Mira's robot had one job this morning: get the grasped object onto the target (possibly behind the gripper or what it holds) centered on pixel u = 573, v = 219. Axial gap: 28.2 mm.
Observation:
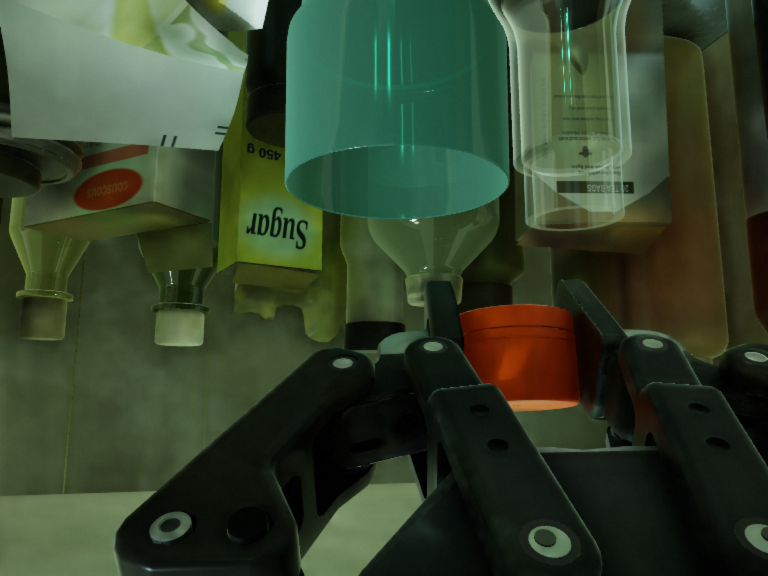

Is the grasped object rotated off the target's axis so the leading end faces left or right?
Left

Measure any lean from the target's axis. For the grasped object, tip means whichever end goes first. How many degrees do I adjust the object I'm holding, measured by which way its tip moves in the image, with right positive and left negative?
3°

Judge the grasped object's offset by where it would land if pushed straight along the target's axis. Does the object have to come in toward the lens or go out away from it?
out

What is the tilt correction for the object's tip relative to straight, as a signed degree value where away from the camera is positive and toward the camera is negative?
-7°

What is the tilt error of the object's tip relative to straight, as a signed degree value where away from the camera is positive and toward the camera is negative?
+7°

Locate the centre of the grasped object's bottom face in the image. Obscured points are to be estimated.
(509, 319)

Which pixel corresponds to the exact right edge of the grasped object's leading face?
(572, 315)

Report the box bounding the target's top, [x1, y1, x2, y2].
[525, 205, 623, 231]

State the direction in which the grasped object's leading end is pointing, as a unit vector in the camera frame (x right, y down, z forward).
[-0.01, -0.96, 0.28]

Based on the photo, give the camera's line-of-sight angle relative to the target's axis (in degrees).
75

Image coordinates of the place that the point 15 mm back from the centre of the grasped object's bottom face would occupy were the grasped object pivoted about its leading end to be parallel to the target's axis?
(511, 377)

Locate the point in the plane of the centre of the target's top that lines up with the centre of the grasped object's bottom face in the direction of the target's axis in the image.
(506, 215)

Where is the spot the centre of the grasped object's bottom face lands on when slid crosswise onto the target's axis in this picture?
(578, 321)
